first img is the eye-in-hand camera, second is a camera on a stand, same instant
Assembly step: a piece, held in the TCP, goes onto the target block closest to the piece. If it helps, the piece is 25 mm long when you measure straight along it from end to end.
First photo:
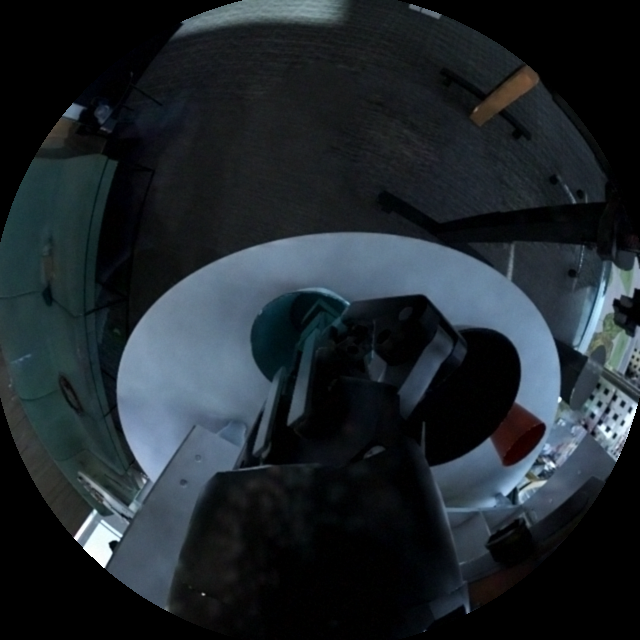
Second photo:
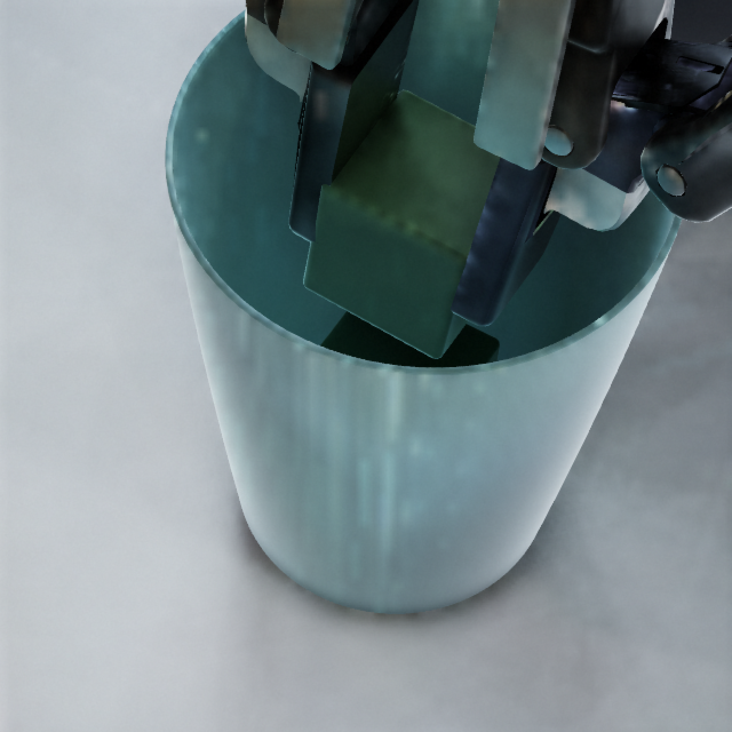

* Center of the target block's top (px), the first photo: (320, 323)
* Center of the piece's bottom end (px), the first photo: (323, 331)
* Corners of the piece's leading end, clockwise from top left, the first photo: (321, 310), (346, 329), (325, 351), (301, 333)
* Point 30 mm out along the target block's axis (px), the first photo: (318, 335)
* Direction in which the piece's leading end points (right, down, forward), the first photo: [0.06, -0.37, 0.93]
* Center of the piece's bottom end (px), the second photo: (407, 275)
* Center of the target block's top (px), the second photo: (399, 357)
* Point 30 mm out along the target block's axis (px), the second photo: (410, 241)
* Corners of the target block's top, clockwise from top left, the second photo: (371, 273), (503, 337), (428, 445), (293, 376)
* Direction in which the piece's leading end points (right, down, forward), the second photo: [-0.14, 0.59, 0.79]
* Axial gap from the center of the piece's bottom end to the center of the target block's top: 17 mm
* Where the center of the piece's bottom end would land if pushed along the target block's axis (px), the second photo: (401, 340)
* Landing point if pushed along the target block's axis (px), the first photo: (324, 324)
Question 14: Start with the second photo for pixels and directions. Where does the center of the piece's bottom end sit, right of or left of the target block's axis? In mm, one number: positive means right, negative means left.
0
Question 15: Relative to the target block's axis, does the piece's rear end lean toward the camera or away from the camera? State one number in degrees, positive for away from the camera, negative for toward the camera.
1
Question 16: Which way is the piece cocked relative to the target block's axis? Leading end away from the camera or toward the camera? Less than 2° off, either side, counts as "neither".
neither
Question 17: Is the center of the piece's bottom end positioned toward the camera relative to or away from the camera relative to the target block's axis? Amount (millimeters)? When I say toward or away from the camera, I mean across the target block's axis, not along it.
Away, 3 mm
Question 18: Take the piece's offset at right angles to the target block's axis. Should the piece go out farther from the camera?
No
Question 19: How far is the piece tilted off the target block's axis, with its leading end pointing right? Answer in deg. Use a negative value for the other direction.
-5
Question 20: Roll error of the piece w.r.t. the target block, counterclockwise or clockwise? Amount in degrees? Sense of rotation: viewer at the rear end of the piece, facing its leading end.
0°
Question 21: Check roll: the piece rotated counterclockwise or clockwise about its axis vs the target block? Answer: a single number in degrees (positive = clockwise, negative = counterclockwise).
0
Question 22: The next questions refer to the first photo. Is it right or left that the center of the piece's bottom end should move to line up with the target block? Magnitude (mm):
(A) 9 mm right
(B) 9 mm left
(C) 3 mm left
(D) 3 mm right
C
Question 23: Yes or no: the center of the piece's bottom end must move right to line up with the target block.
No
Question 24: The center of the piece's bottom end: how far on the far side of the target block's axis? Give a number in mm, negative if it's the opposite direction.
0
